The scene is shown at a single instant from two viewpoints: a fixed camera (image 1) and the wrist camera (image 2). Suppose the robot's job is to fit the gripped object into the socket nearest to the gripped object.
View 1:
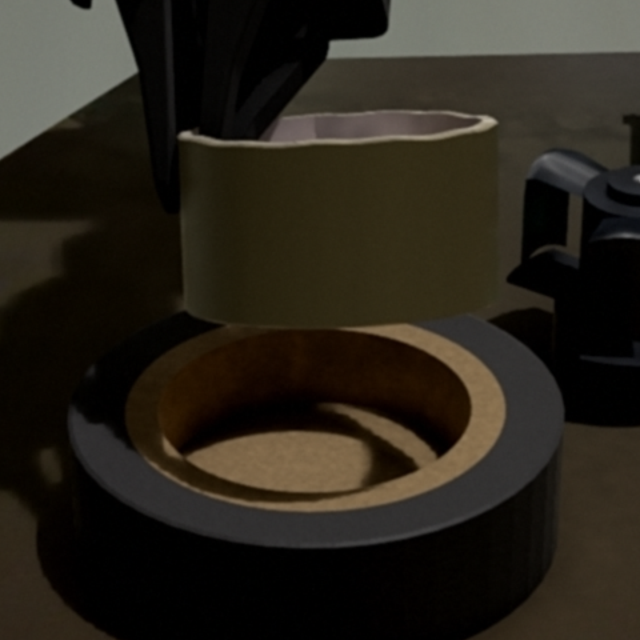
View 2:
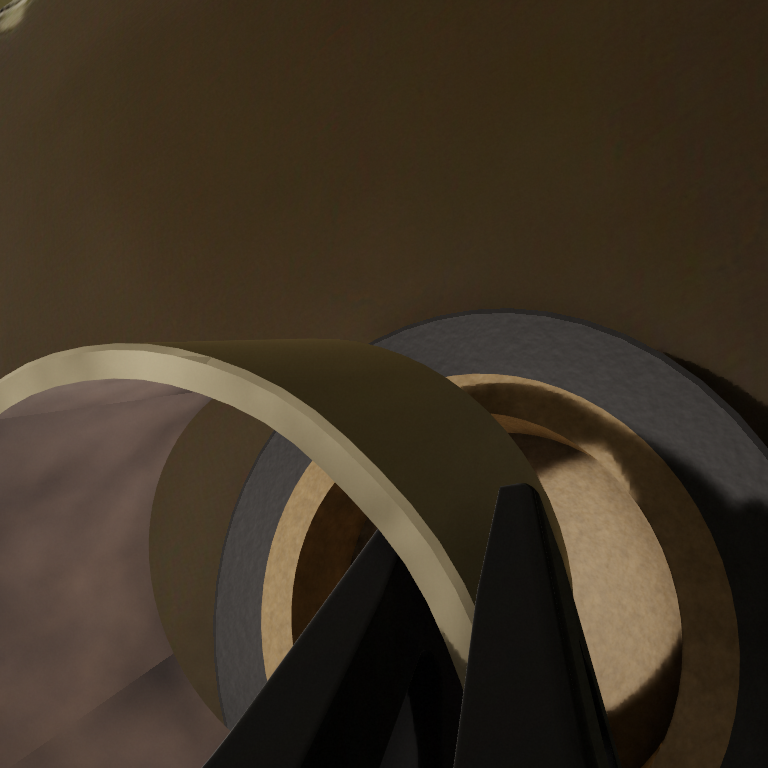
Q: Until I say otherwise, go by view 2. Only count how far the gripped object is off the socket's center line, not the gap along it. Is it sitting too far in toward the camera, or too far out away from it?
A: Too far out away from it
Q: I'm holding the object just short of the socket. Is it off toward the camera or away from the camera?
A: It's off away from the camera.
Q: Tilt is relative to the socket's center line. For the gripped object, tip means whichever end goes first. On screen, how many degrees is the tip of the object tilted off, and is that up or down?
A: 20°, up
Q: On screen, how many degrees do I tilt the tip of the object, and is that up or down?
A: 20°, down
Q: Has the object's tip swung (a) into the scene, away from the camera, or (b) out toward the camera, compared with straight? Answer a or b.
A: a
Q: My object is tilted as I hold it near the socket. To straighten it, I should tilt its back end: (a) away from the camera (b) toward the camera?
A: a
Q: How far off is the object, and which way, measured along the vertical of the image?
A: 7.9 mm toward the top
